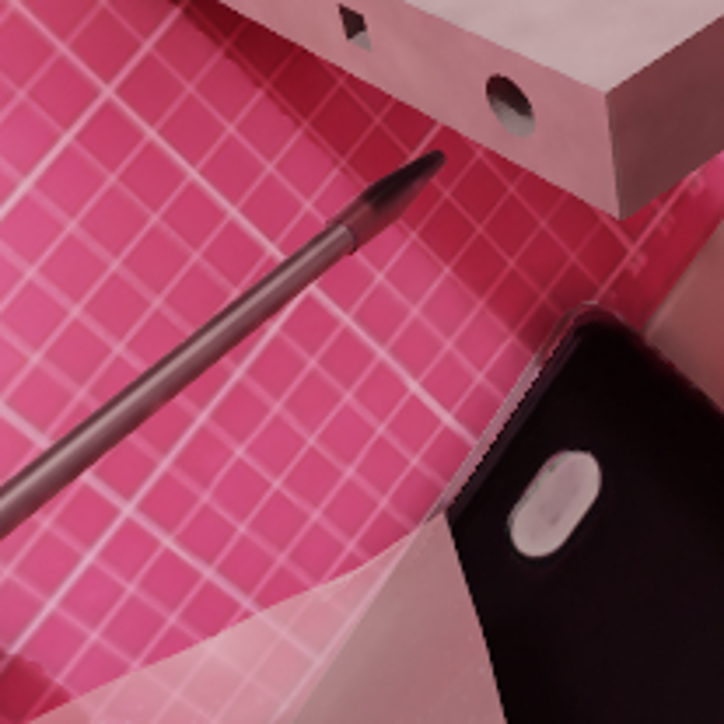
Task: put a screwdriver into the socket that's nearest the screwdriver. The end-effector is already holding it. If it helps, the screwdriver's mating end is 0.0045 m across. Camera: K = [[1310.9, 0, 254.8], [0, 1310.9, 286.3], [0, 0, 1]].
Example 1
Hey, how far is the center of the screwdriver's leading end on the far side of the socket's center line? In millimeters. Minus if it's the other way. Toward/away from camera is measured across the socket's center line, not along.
0
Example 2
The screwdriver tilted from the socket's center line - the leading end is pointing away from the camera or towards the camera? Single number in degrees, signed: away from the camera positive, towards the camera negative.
+20
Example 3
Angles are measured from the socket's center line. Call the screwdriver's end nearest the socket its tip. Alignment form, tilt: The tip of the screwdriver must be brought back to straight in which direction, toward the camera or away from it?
The tip must be brought back 20° toward the camera.
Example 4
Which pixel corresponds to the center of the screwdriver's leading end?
(438, 157)
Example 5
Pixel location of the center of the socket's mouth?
(510, 106)
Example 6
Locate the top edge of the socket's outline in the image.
(490, 76)
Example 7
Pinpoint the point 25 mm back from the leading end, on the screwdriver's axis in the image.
(285, 283)
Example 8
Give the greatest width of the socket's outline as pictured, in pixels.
72
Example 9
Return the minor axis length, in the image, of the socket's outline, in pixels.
36
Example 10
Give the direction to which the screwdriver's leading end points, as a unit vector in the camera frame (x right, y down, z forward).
[0.63, -0.51, 0.58]
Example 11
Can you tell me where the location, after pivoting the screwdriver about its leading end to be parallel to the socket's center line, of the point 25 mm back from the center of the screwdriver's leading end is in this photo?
(238, 288)
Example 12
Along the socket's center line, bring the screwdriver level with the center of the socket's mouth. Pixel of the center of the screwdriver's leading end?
(511, 109)
